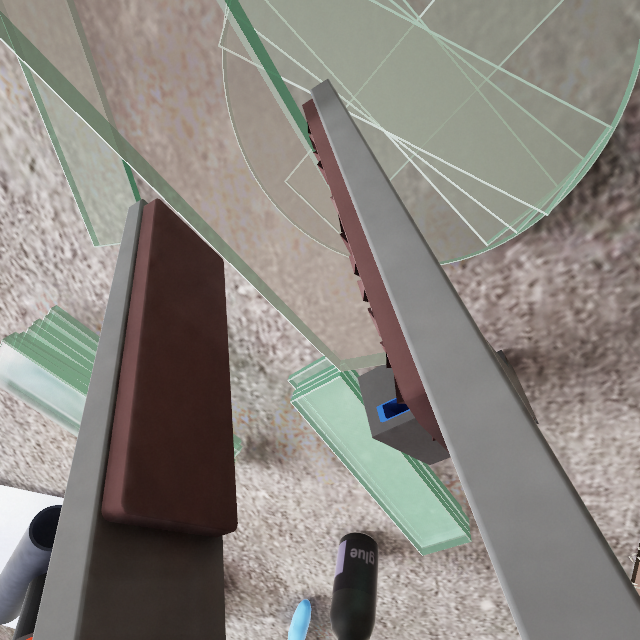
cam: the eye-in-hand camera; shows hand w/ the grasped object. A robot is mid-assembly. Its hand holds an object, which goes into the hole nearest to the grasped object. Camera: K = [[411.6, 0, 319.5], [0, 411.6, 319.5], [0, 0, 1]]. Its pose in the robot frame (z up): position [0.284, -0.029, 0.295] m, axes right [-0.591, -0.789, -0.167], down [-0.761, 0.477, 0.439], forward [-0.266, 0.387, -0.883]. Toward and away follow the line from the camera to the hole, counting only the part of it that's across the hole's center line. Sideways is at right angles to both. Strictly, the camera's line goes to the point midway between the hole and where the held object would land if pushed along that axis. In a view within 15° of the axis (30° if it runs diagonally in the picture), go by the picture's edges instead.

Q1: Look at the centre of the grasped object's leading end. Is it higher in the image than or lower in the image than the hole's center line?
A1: Higher
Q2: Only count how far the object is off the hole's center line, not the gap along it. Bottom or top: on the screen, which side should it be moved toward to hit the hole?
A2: bottom
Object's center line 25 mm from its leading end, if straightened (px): x=338, y=324
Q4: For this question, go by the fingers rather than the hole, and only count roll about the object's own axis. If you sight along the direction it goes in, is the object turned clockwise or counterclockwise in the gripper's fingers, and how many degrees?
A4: Clockwise, 15 degrees
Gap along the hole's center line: 21 mm
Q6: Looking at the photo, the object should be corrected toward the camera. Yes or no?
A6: Yes
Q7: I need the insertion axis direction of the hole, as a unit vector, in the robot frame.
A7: [-0.86, 0.00, -0.50]
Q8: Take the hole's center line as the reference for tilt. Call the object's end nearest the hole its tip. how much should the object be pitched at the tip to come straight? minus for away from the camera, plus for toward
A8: +5°
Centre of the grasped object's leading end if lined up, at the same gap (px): x=392, y=372
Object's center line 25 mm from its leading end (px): x=351, y=318
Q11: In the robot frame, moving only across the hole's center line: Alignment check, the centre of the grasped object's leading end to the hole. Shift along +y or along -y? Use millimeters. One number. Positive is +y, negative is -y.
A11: -2
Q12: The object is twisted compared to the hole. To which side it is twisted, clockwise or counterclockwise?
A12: Clockwise
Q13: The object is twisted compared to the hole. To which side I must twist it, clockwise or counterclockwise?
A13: Counterclockwise
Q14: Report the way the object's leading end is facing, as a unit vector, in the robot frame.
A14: [-0.85, 0.16, -0.50]
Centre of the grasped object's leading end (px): x=383, y=358
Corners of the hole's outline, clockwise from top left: x=382, y=405, x=461, y=367, x=468, y=382, x=386, y=419
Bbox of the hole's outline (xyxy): [382, 367, 468, 419]
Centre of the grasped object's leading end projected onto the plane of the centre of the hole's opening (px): x=413, y=381
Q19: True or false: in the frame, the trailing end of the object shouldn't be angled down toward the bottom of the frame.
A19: False
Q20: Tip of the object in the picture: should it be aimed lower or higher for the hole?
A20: higher
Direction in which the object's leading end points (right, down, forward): [0.46, 0.50, 0.73]
